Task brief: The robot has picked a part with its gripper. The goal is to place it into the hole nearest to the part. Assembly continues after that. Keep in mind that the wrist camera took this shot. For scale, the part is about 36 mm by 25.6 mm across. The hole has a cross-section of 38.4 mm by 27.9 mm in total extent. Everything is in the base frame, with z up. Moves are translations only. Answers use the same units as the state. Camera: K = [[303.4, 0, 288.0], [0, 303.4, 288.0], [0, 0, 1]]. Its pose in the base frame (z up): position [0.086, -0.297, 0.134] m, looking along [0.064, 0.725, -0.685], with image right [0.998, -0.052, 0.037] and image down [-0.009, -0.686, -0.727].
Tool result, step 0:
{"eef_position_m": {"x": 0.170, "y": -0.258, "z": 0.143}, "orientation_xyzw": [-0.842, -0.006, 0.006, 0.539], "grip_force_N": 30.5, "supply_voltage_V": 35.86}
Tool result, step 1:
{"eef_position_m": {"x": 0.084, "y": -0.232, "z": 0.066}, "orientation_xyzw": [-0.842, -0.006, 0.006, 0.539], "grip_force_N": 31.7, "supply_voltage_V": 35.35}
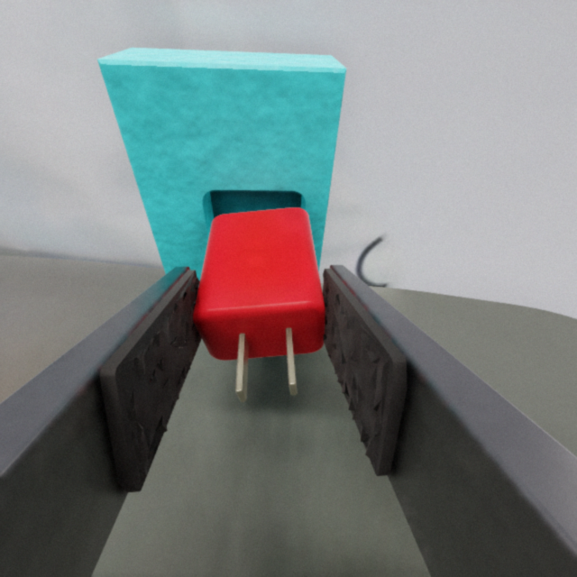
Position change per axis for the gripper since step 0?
{"x": -0.086, "y": 0.026, "z": -0.077}
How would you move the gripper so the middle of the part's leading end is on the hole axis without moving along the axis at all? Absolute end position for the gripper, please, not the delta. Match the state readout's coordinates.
{"x": 0.081, "y": -0.232, "z": 0.069}
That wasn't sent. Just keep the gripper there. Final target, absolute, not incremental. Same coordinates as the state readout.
{"x": 0.084, "y": -0.232, "z": 0.066}
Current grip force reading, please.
31.7 N
